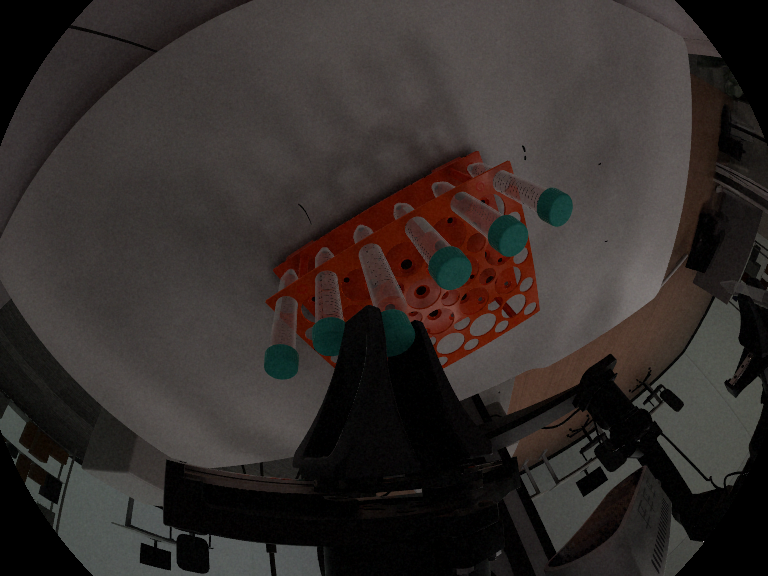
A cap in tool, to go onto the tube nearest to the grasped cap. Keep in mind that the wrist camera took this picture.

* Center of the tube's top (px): (391, 308)
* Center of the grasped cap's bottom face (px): (388, 327)
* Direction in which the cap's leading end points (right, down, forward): [-0.30, -0.52, 0.80]
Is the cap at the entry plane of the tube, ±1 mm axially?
No
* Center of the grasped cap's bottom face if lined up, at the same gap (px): (396, 322)
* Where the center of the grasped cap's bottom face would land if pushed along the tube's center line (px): (383, 312)
